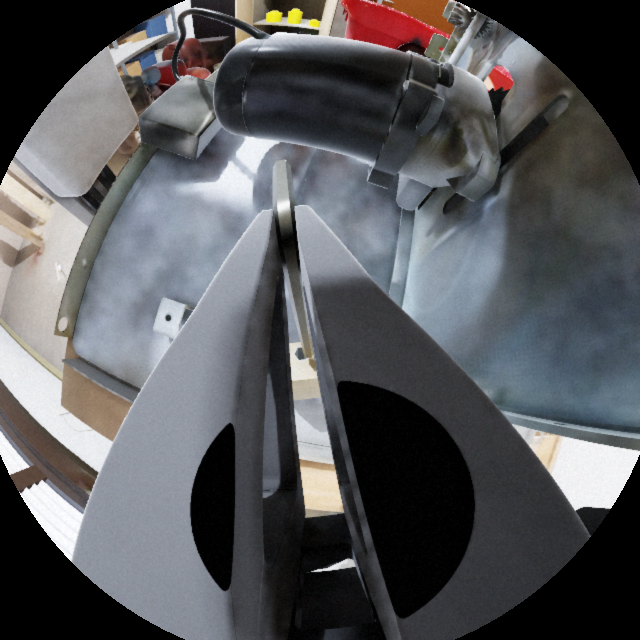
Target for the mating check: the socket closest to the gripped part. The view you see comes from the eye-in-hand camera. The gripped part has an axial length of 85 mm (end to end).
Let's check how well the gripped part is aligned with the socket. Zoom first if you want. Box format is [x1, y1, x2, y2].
[240, 290, 340, 390]
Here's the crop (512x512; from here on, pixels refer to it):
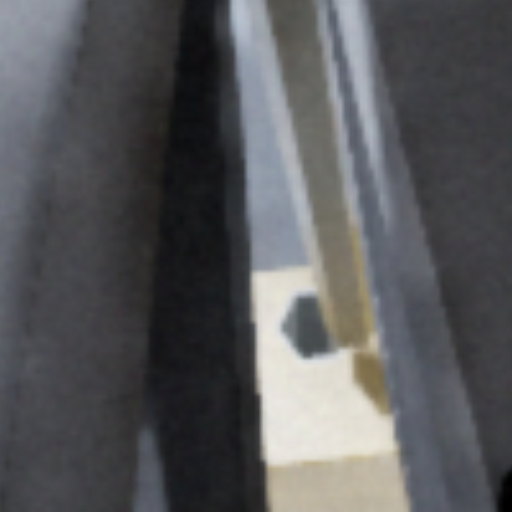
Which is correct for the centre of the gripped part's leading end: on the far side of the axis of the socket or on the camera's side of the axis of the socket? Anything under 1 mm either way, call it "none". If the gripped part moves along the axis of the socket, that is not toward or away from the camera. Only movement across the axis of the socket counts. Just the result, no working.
camera's side
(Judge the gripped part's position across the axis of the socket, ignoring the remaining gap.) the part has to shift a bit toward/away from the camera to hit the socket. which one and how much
away, 3.1 mm
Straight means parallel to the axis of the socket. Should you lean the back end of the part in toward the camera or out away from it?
away
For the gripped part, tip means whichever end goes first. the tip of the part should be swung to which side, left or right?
left
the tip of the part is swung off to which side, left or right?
right
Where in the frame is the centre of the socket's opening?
x=315, y=324
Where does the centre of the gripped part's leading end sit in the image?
x=351, y=324
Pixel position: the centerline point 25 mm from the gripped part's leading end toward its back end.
x=331, y=216
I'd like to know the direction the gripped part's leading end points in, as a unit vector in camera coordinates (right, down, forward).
[0.02, 0.47, 0.88]
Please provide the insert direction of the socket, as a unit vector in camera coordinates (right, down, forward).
[-0.06, 0.52, 0.85]
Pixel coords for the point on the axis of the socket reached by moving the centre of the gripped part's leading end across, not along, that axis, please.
x=315, y=295
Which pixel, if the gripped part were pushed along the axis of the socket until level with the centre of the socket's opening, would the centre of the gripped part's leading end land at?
x=350, y=352
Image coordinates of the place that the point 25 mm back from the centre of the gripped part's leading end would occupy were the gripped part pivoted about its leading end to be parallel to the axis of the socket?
x=357, y=200
